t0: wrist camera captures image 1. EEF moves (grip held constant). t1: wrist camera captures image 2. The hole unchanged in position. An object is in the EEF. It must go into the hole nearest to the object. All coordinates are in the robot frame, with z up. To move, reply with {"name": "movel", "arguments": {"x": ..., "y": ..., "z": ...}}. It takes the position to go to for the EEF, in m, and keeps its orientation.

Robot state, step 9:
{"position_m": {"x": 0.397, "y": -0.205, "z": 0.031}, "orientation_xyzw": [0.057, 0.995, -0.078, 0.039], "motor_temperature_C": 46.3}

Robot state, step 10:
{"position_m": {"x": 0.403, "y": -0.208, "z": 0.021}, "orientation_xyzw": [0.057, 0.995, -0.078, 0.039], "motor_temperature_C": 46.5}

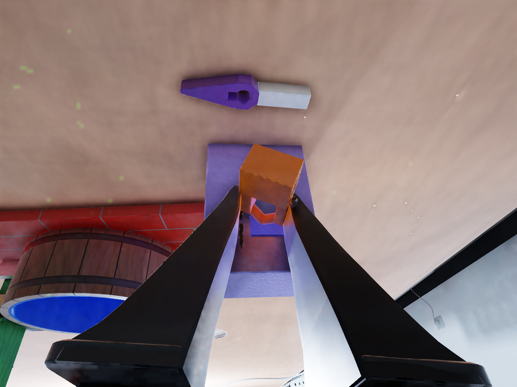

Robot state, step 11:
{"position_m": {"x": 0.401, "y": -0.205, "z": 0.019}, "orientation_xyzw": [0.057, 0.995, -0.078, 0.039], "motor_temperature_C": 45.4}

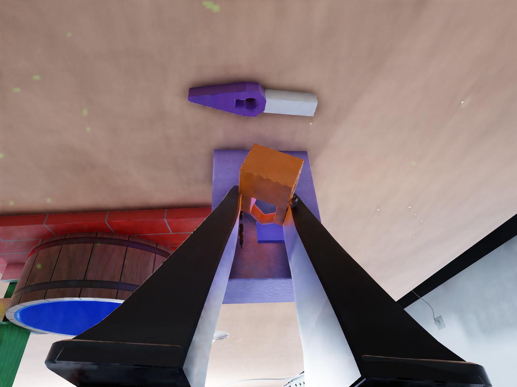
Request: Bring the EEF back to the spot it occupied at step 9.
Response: {"name": "movel", "arguments": {"x": 0.397, "y": -0.205, "z": 0.031}}

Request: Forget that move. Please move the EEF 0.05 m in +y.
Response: {"name": "movel", "arguments": {"x": 0.401, "y": -0.155, "z": 0.019}}
